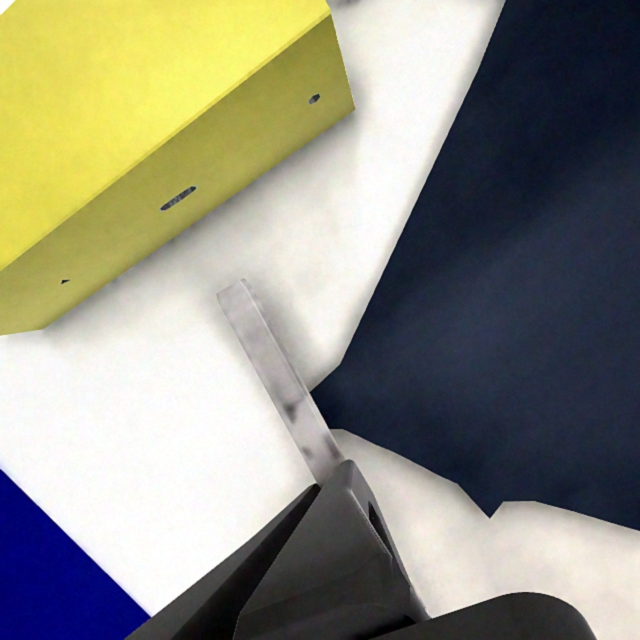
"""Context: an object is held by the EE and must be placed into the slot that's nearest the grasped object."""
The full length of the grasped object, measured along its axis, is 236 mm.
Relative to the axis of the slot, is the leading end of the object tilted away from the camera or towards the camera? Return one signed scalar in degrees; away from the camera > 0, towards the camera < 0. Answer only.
-3

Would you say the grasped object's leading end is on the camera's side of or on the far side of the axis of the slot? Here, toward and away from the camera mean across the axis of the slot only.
camera's side

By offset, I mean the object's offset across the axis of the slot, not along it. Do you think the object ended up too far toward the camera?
Yes

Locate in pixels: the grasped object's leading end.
(230, 286)

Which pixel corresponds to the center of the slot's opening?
(178, 198)

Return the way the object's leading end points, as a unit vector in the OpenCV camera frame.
[-0.47, -0.88, -0.04]

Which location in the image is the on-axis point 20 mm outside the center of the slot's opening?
(211, 255)

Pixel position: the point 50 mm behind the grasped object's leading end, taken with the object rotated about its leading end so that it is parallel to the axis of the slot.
(314, 432)

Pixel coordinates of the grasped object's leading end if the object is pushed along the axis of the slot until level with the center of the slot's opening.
(176, 194)
